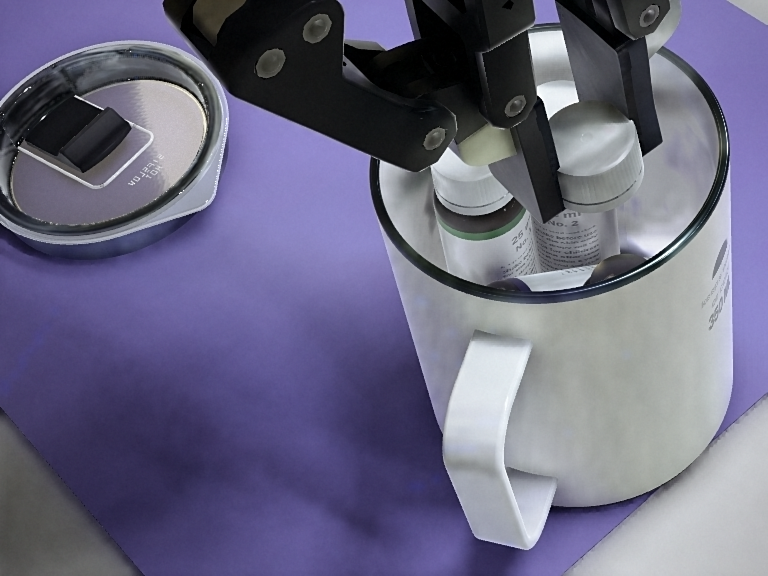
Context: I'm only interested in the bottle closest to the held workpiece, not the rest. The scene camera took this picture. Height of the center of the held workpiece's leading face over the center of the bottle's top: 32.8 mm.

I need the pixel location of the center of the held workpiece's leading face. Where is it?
(595, 174)

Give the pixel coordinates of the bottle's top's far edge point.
(620, 253)

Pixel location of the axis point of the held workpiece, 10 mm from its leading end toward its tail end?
(588, 146)

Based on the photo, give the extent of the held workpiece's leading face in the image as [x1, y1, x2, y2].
[546, 136, 644, 214]

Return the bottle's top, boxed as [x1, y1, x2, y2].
[590, 254, 658, 308]

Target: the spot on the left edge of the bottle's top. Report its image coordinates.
(589, 284)

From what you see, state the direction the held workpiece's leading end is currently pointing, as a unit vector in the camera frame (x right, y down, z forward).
[0.24, 0.55, 0.80]

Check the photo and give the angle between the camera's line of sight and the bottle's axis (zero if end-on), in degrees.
36

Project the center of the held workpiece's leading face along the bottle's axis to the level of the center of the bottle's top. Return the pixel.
(605, 262)

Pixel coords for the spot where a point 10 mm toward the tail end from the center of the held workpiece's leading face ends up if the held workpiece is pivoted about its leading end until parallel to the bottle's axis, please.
(591, 145)

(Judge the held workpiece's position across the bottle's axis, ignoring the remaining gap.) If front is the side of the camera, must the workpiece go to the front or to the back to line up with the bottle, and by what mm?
To the front, 5.9 mm.

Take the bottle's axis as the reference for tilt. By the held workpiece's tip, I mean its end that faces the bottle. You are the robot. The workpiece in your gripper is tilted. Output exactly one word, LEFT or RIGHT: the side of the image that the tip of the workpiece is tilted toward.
RIGHT

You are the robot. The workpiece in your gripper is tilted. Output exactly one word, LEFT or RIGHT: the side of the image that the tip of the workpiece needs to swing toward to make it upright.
LEFT

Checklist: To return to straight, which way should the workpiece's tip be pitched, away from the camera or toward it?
The tip should be pitched 2° toward the camera.

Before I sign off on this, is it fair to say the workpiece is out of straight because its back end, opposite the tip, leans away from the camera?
No

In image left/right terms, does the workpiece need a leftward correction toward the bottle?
No

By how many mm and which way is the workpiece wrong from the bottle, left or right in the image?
3.9 mm left
